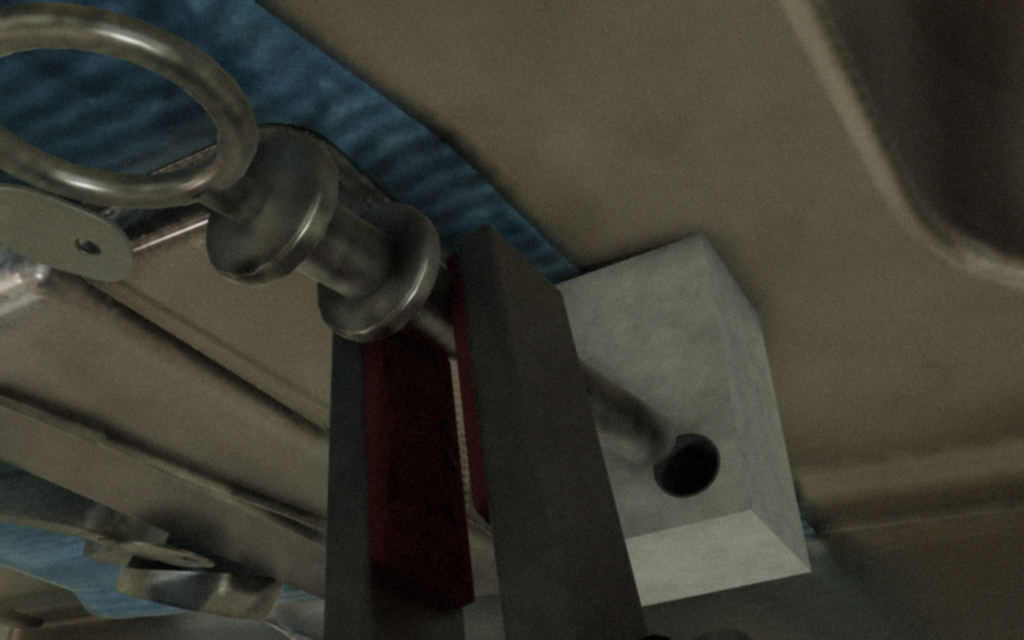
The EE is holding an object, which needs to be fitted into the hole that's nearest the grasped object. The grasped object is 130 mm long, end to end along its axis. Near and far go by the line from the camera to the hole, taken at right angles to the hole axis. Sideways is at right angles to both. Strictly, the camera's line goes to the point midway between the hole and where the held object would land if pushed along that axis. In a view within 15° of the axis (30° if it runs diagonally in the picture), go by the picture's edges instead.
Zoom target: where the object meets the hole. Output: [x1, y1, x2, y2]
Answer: [570, 330, 780, 540]
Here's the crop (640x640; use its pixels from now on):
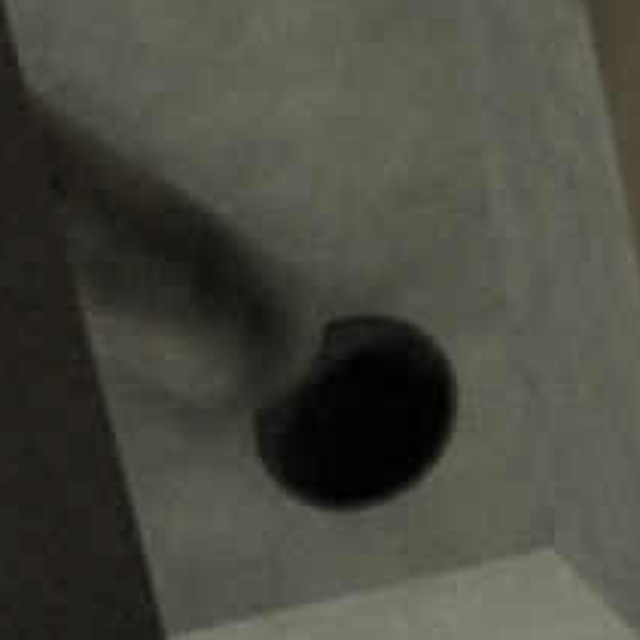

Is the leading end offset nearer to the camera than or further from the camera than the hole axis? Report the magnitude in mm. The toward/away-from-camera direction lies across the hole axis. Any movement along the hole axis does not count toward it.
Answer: 5 mm further

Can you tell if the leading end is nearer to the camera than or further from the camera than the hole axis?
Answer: further

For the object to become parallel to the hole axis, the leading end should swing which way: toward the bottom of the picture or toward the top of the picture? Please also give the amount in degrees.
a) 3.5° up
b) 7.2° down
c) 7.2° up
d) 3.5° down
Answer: b

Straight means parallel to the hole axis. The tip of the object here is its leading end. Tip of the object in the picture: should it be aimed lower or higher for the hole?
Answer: lower
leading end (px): (256, 339)
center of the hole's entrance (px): (354, 411)
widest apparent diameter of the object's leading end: 167 px
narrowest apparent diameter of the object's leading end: 144 px
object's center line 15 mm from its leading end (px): (132, 266)
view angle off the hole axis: 30.3°
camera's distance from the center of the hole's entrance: 18.8 cm
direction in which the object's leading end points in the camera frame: [0.56, 0.36, 0.75]
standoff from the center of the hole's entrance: 5 mm
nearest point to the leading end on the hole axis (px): (323, 381)
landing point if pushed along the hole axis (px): (288, 370)
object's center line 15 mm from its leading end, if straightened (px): (150, 236)
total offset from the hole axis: 5 mm
